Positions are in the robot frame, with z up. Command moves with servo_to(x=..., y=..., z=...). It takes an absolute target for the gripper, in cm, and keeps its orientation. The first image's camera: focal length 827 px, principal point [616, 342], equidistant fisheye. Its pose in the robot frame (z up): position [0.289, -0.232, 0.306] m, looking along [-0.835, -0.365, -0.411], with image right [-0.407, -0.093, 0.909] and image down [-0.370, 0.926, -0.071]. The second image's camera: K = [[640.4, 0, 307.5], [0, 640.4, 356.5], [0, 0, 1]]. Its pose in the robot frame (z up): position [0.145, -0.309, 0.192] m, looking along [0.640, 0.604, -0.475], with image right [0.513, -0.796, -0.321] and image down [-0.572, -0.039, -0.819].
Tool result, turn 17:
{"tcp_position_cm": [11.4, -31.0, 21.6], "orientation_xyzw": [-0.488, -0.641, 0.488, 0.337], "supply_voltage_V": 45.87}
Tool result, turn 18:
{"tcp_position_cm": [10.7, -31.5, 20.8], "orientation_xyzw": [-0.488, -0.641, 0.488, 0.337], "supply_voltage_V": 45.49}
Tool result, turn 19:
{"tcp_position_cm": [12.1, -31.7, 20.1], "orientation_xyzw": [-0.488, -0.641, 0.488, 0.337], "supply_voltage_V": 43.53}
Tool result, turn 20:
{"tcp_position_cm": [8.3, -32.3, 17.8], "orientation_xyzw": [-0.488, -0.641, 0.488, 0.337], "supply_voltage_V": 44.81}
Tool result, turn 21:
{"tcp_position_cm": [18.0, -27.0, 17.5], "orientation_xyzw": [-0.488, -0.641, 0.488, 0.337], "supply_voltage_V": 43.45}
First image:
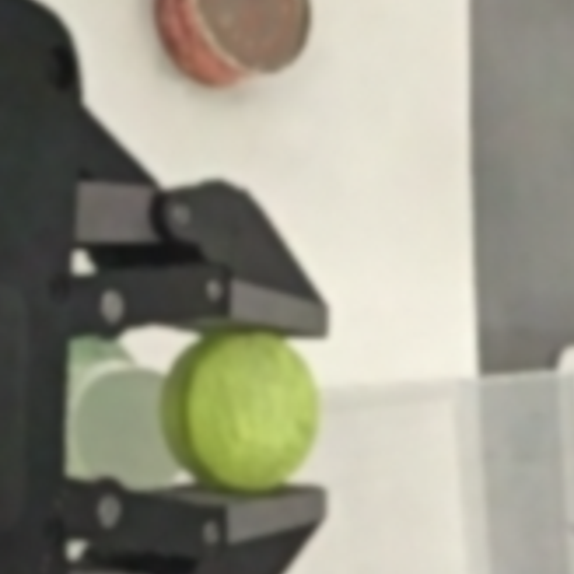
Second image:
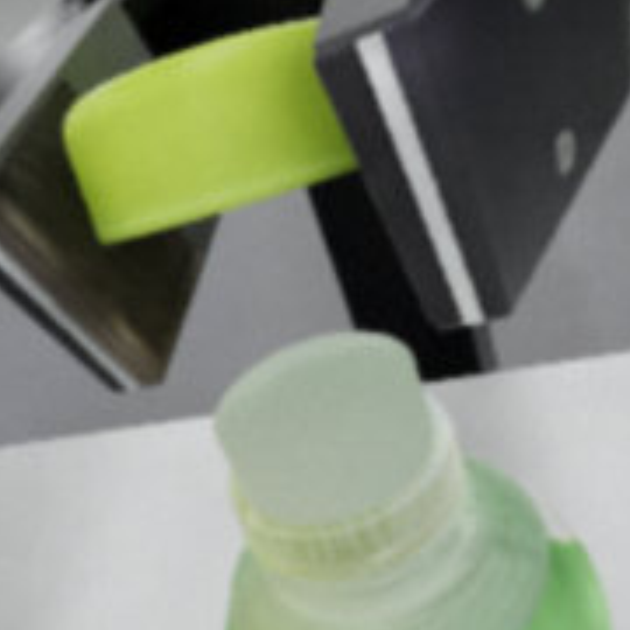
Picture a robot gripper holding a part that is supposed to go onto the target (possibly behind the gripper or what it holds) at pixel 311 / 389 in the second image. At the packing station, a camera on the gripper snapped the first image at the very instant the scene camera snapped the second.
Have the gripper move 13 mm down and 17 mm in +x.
servo_to(x=19.7, y=-27.0, z=16.2)

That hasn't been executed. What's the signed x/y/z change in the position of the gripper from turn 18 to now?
[7.3, 4.5, -3.3]

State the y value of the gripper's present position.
-27.0 cm

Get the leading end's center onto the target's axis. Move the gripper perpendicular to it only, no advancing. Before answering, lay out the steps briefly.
Now at [18.0, -27.0, 17.5]
Move by [0.2, 0.4, 0.0]
x: 18.0 + 0.2 = 18.2
y: -27.0 + 0.4 = -26.6
z: 17.5 + 0.0 = 17.5
=> servo_to(x=18.2, y=-26.6, z=17.5)
